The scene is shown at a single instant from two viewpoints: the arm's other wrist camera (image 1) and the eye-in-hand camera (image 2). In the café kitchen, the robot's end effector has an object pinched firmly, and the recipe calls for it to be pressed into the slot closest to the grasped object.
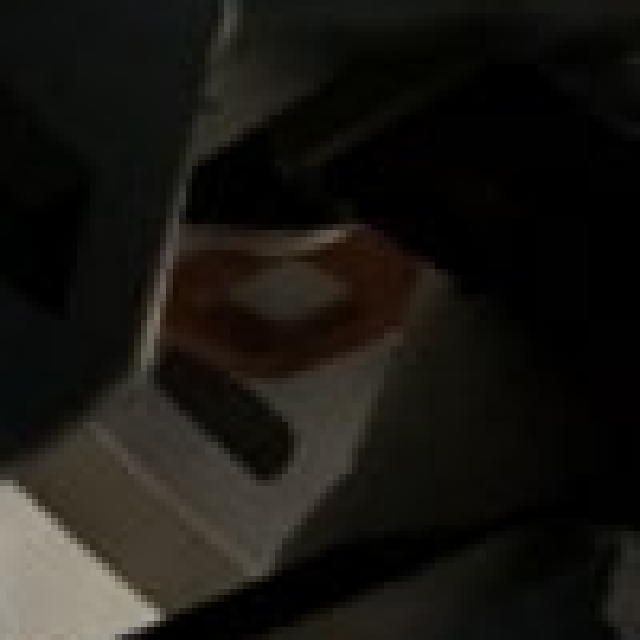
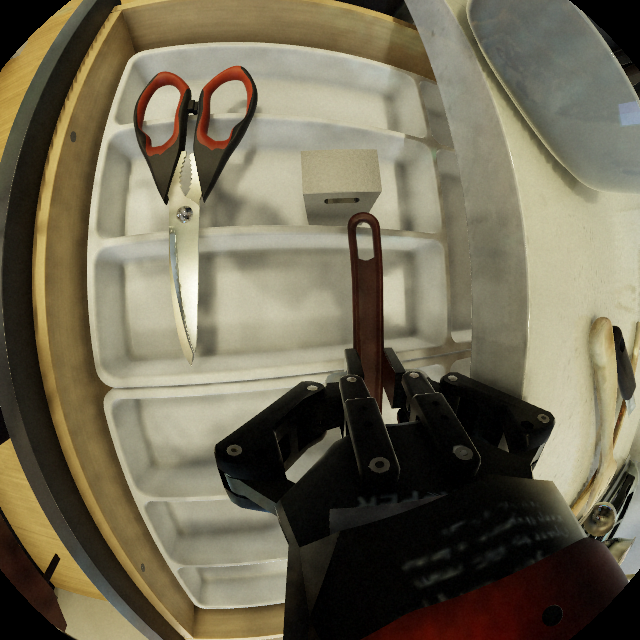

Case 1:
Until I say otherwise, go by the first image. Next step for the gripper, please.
Twist the object 8 degrees clockwise, as seen from its tail end. Shift the object 10.4 mm toward the bottom of the picture and 5.5 mm to the far side. Then push it straight in.
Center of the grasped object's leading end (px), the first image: [194, 329]
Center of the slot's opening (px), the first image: [227, 409]
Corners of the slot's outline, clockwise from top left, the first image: [184, 323], [305, 439], [271, 493], [145, 375]
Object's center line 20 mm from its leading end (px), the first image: [295, 289]
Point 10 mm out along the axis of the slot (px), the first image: [273, 393]
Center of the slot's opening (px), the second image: [341, 200]
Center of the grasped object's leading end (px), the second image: [362, 212]
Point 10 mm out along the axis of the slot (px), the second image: [343, 216]
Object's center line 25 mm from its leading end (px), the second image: [365, 252]
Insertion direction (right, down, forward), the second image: [-0.06, -0.99, -0.09]
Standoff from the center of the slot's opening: 7.9 mm
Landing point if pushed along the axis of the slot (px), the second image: [361, 200]
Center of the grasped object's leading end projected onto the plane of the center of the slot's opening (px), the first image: [159, 343]
